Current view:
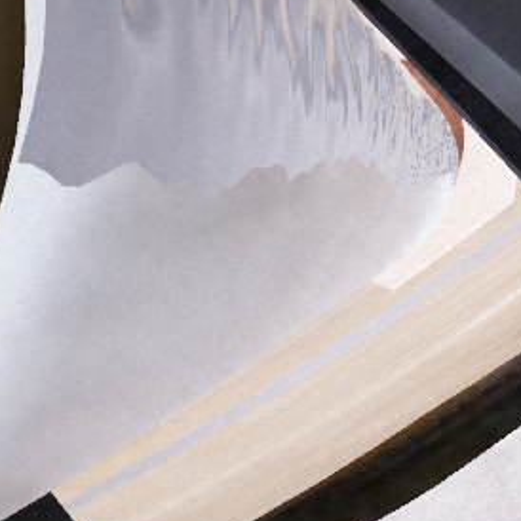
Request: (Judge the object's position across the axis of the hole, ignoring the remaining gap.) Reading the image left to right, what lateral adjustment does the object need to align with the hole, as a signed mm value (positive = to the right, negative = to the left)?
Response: -1.8 mm
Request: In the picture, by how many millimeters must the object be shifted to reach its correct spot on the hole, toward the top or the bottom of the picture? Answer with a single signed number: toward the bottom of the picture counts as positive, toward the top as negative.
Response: -4.1 mm
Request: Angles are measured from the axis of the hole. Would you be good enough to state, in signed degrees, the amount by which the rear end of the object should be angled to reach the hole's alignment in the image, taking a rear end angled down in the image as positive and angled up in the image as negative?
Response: +6°
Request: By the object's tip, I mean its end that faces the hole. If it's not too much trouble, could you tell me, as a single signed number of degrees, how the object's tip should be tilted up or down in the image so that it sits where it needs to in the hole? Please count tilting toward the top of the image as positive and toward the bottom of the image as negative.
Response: +6°
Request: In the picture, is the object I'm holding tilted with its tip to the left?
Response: Yes
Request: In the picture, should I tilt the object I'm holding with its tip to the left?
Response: No
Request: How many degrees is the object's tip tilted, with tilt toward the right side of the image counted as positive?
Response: -2°
